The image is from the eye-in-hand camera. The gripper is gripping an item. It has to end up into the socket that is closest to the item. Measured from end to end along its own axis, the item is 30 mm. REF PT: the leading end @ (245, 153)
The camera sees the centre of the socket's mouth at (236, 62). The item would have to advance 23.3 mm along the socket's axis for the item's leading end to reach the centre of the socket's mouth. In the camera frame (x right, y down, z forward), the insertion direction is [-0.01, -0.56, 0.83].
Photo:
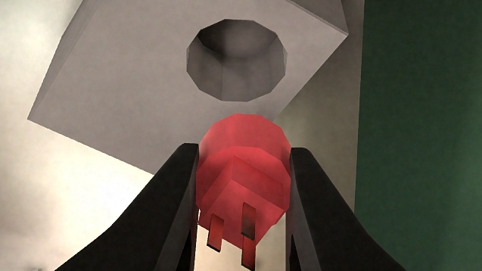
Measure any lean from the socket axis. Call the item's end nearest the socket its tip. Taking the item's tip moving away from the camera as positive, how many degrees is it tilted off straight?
15°
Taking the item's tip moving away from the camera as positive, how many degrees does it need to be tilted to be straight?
-15°
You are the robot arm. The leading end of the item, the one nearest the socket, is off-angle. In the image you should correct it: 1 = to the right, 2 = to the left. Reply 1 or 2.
2
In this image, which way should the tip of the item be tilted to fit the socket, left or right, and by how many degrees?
Left, 2 degrees
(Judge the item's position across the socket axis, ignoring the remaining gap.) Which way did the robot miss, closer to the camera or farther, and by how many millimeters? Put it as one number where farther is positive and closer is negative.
+4.5 mm
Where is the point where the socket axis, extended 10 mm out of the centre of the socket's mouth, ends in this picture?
(236, 90)
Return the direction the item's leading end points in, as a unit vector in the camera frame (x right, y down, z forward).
[0.02, -0.33, 0.95]
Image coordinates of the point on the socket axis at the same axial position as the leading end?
(235, 135)
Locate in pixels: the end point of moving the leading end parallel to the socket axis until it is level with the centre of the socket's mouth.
(245, 79)
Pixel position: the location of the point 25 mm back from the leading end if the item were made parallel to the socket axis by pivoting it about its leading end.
(245, 263)
